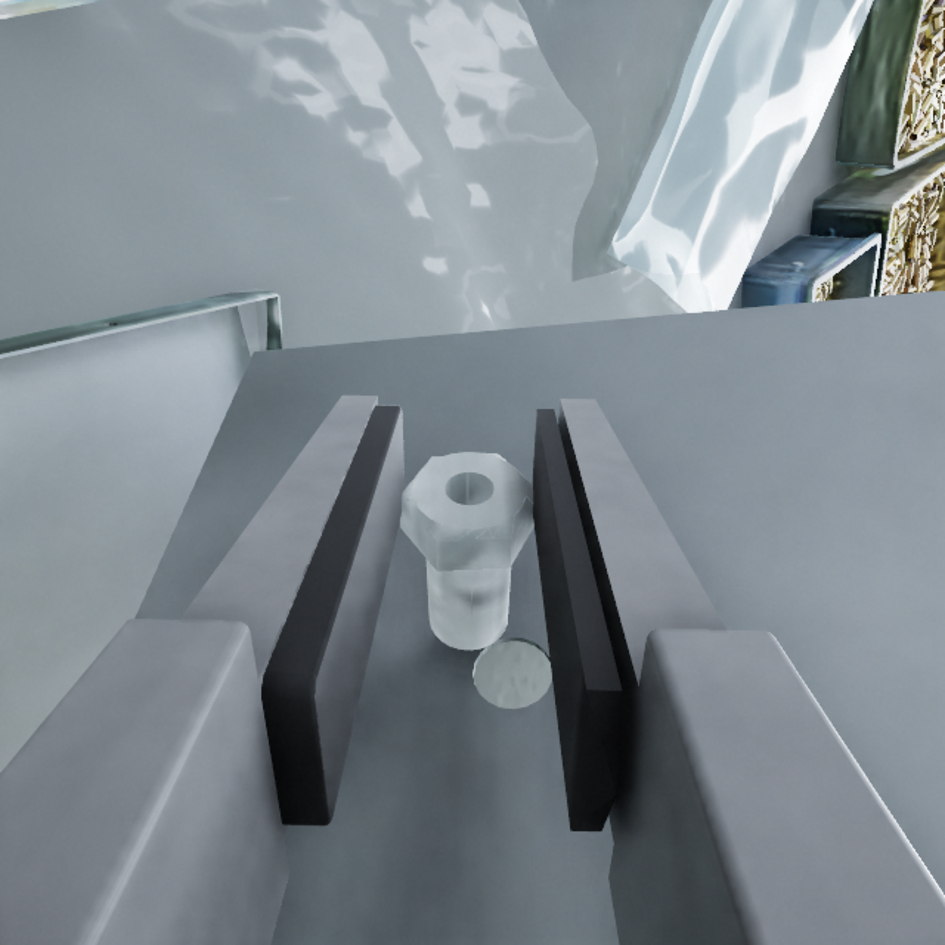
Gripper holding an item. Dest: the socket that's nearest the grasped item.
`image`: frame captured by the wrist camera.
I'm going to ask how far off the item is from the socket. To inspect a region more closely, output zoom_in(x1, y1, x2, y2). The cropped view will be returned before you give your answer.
zoom_in(310, 370, 630, 690)
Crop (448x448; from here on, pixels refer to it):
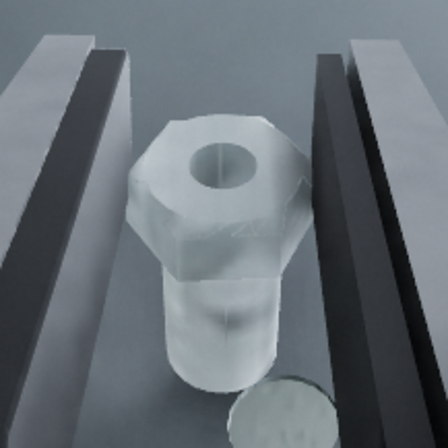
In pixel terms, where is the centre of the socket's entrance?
x=283, y=423
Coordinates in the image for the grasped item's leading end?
x=221, y=350
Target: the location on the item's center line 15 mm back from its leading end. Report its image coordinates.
x=222, y=247
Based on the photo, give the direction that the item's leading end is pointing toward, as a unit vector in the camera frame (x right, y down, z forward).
[-0.01, 0.76, 0.65]
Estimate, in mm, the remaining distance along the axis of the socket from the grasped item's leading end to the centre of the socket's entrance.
7 mm
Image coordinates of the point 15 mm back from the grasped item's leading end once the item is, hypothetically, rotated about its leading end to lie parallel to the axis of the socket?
x=202, y=253
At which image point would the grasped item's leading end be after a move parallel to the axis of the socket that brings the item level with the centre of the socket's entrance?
x=229, y=388
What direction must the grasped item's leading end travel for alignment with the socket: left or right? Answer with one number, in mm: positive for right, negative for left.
5
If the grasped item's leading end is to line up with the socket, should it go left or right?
Right
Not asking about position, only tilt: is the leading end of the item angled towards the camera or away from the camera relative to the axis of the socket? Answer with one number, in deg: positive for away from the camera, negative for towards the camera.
-1
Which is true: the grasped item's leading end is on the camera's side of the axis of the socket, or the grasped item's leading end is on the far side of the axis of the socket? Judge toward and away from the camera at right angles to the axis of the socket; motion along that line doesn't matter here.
Far side
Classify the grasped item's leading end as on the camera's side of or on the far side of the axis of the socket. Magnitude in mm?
5 mm to the far side
